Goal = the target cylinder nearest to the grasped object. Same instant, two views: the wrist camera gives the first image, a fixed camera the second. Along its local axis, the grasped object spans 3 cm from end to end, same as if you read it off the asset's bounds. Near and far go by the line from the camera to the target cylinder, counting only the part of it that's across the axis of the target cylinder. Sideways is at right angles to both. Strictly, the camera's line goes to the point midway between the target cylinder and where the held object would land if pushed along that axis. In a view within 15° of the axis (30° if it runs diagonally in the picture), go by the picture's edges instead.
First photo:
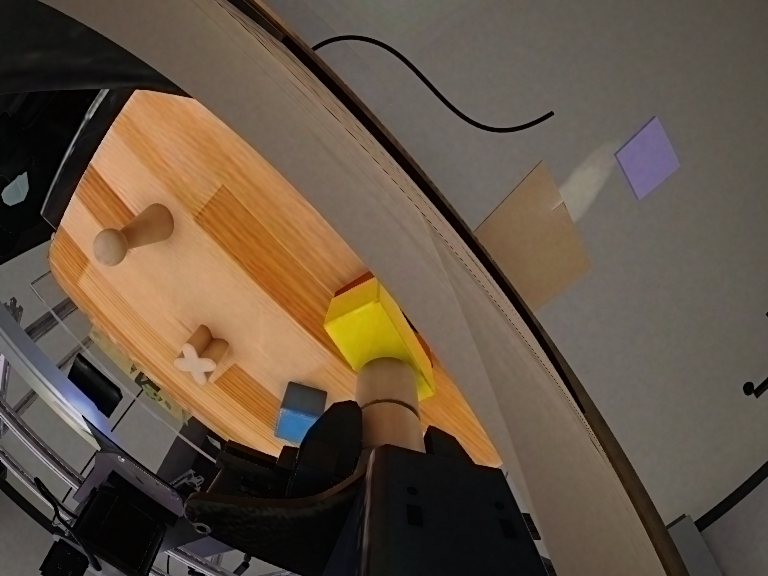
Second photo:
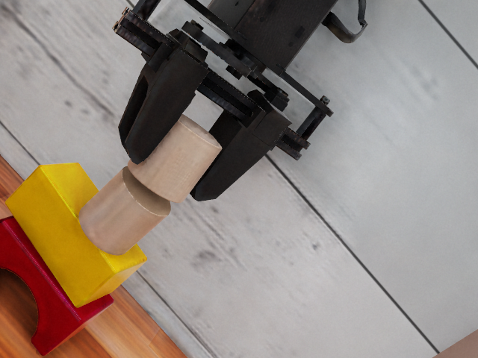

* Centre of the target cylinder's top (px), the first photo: [386, 423]
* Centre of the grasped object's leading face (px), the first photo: [386, 432]
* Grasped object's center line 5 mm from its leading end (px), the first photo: [386, 439]
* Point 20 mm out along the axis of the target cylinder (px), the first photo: [386, 460]
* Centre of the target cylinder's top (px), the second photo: [147, 190]
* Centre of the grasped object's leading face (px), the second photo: [155, 182]
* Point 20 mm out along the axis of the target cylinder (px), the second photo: [178, 161]
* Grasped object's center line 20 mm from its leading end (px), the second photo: [181, 146]
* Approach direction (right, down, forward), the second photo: [-0.72, 0.62, 0.31]
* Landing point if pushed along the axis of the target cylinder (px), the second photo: [147, 190]
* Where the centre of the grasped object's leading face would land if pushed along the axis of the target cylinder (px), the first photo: [386, 424]
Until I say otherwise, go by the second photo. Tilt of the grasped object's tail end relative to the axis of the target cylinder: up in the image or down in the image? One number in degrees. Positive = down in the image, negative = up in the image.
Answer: -11
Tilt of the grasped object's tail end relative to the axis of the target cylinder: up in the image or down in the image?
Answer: Up
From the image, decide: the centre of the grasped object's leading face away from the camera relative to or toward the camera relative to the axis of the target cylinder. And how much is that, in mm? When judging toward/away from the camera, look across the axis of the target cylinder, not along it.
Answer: Toward, 0.2 mm
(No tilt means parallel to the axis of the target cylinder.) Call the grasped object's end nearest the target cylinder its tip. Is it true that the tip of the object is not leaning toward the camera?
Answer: No
